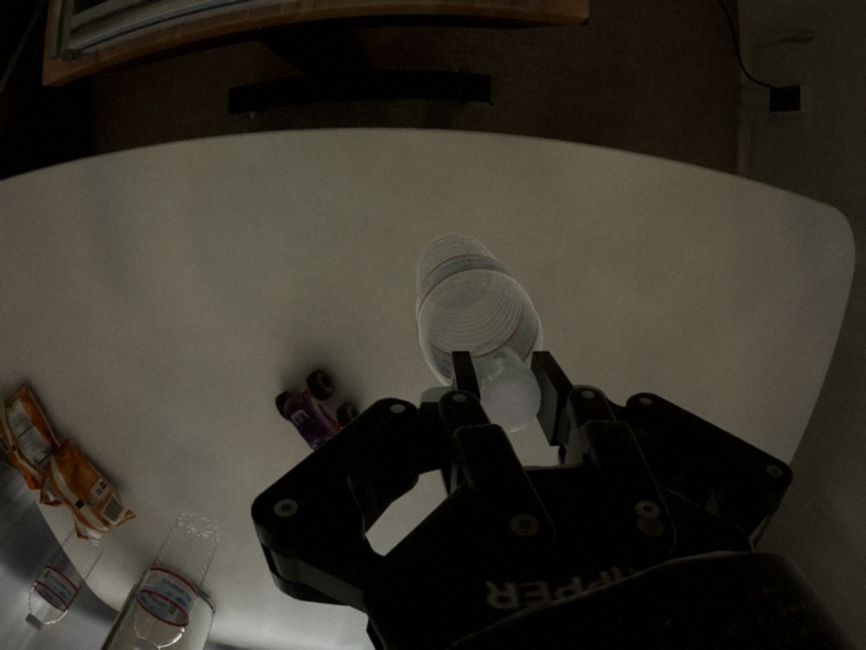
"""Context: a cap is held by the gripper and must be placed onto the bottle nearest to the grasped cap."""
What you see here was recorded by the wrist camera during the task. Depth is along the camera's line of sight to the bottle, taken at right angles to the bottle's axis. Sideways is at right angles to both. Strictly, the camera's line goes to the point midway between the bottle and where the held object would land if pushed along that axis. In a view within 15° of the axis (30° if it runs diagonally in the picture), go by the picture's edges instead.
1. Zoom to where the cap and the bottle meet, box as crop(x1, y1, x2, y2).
crop(470, 340, 570, 440)
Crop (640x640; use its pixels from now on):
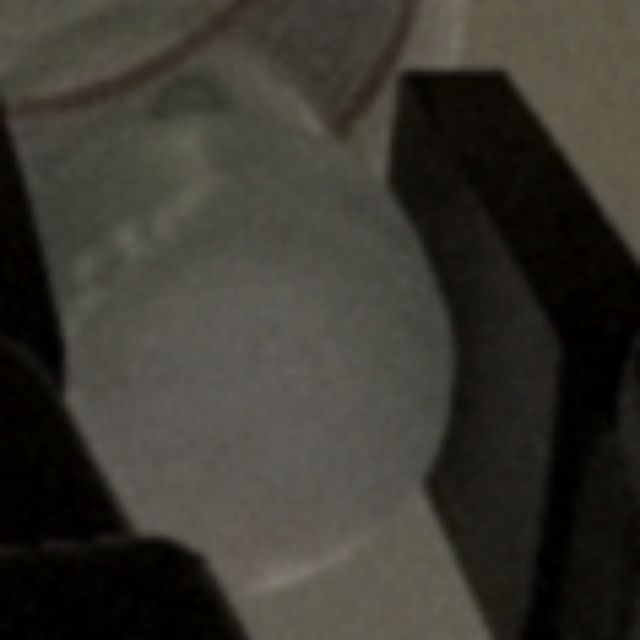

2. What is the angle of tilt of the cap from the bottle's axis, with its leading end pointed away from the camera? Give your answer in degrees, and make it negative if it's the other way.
1

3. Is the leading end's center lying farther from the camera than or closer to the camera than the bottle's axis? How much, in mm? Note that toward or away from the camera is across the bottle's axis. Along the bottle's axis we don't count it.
farther, 1.9 mm

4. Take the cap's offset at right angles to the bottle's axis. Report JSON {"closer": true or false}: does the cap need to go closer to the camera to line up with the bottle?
{"closer": true}

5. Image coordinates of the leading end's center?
(197, 320)

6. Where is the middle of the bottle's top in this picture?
(185, 276)

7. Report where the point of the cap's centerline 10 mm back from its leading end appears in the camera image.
(226, 401)

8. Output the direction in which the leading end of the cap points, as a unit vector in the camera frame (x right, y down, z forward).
[-0.02, -0.34, 0.94]

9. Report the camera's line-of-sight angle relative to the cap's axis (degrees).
30 degrees

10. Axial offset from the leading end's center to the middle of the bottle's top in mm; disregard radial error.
2.3 mm

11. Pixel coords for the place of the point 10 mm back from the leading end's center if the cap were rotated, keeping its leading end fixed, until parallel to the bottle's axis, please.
(227, 403)

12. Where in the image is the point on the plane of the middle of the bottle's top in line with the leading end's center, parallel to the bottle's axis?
(190, 302)
